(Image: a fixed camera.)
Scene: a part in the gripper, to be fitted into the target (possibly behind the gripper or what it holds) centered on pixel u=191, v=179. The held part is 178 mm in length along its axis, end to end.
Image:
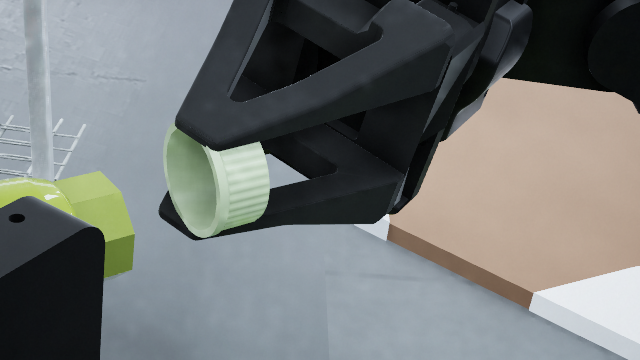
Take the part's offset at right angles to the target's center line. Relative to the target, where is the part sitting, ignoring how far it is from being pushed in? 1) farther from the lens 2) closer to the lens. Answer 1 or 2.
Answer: 2
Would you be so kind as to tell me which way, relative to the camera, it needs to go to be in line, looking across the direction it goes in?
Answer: Away from the camera
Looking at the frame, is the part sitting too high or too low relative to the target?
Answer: Too low
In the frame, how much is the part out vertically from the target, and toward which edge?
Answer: 6 mm, toward the bottom edge
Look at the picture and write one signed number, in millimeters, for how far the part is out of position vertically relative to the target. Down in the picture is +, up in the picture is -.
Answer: +6 mm
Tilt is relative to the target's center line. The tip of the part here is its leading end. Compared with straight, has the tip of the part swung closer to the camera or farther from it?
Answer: farther
